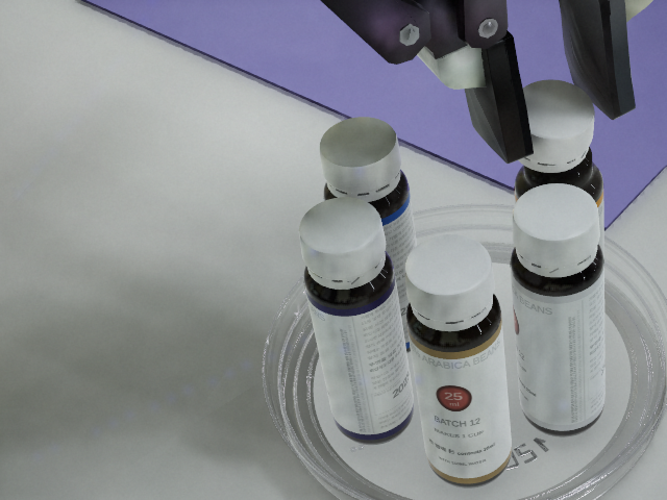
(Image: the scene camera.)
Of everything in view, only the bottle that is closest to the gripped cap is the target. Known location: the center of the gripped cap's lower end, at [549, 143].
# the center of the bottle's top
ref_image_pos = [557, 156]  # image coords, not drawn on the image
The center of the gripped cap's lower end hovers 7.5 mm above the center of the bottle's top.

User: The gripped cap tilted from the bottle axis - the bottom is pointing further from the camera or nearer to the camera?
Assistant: further
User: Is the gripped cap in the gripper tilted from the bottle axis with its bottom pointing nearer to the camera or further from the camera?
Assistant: further
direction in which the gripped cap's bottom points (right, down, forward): [0.04, 0.61, 0.79]
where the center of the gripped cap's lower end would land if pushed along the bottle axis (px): [549, 165]
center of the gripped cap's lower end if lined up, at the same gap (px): [556, 134]
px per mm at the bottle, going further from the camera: 2.5
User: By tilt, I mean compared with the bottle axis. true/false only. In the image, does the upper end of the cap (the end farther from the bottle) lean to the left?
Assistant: false
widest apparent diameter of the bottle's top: 69 px
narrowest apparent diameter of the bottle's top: 45 px
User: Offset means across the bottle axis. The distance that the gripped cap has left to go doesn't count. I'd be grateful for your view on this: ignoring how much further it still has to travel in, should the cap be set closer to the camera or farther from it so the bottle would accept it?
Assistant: farther
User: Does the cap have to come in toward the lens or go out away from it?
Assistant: out
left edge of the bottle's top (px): [523, 157]
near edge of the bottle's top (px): [558, 179]
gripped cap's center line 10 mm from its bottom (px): [551, 117]
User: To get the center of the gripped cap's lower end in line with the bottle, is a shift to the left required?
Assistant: no
